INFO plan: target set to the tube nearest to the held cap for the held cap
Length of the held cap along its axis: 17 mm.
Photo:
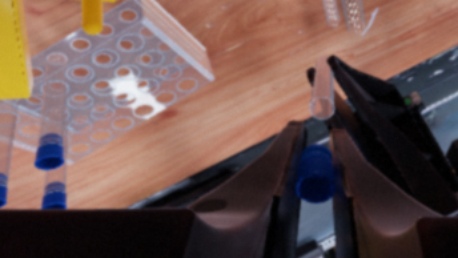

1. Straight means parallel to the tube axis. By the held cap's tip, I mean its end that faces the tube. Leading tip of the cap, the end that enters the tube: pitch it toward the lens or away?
Away
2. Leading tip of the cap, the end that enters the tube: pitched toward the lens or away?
Toward the lens
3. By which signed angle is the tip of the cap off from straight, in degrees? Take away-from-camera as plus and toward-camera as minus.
-10°
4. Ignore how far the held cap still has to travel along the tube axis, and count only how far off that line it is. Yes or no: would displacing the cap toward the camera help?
No
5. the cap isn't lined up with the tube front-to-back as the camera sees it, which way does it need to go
back, away from the camera
